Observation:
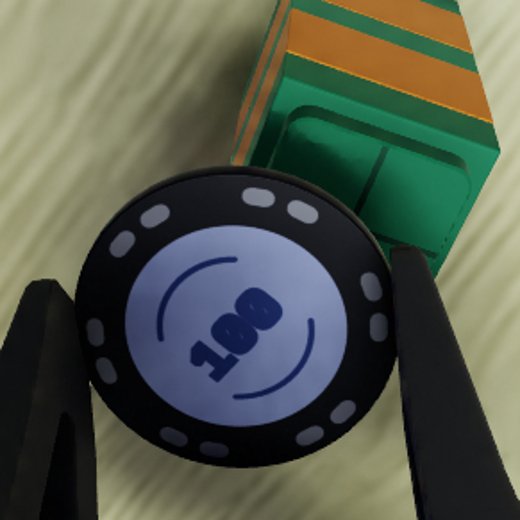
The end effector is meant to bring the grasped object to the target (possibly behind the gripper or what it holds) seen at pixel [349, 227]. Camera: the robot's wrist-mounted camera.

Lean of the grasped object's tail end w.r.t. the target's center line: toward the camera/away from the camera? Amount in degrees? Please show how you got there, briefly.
If it were straight, the grasped object would be seen about 33° from end-on
It's seen about 26° from end-on
Its tail end leans 33 - 26 = 7° toward the camera, so its leading end points away from the camera
So: 7 degrees toward
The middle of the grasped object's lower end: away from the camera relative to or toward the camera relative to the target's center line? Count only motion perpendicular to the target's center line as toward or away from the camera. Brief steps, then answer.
Leading end at (236, 318), target at (349, 227)
Gap along the axis ≈ 21.7 mm
Pushed straight on, it lands at (248, 234)
Its miss has a component of 13.8 px away from the camera
Scale that way ≈ 6.31 px/mm
Offset = 13.8 / 6.31 = 2.2 mm
So: Away
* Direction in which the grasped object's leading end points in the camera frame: [0.09, -0.40, 0.91]
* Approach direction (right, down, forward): [0.10, -0.51, 0.85]
